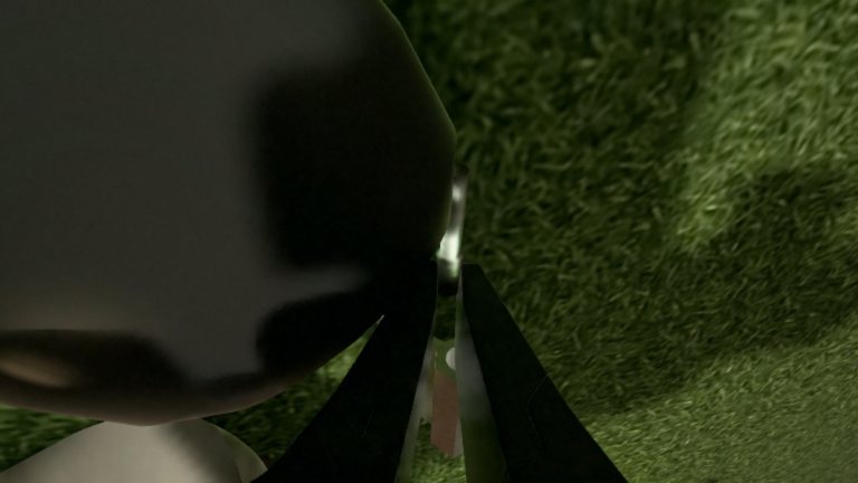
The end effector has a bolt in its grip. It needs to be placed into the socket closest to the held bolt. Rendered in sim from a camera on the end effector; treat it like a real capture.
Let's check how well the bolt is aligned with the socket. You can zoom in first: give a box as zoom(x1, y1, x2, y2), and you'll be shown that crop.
zoom(340, 140, 640, 440)
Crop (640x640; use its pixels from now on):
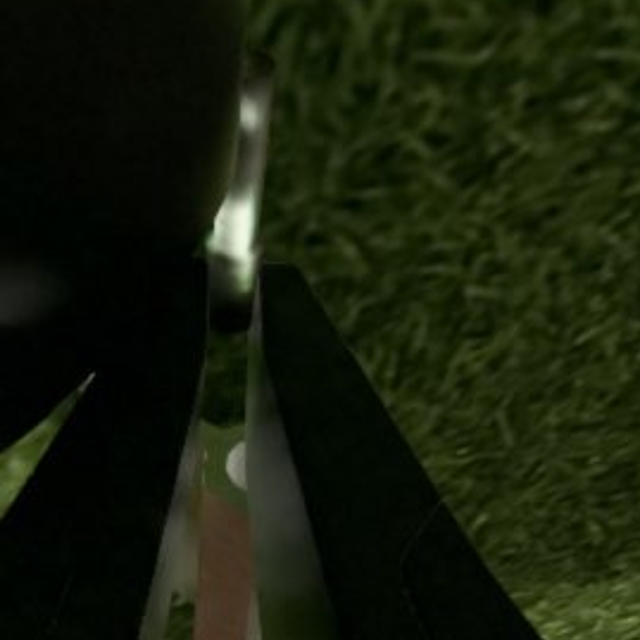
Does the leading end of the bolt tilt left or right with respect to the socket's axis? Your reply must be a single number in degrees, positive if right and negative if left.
-0.8
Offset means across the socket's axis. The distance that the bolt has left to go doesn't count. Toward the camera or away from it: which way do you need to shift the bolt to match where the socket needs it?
Away
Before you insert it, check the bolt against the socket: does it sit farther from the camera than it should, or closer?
Closer
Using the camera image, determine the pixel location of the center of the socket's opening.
(261, 466)
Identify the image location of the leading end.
(229, 312)
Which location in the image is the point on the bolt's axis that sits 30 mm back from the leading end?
(250, 73)
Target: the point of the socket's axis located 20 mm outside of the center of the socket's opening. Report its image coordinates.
(273, 355)
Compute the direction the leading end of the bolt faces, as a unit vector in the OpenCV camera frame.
[-0.04, 0.75, 0.67]
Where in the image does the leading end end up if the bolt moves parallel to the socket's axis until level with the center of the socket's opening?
(217, 482)
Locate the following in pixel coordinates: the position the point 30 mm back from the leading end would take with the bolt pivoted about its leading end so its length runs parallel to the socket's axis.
(246, 70)
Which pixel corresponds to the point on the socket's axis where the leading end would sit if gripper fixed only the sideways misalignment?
(280, 296)
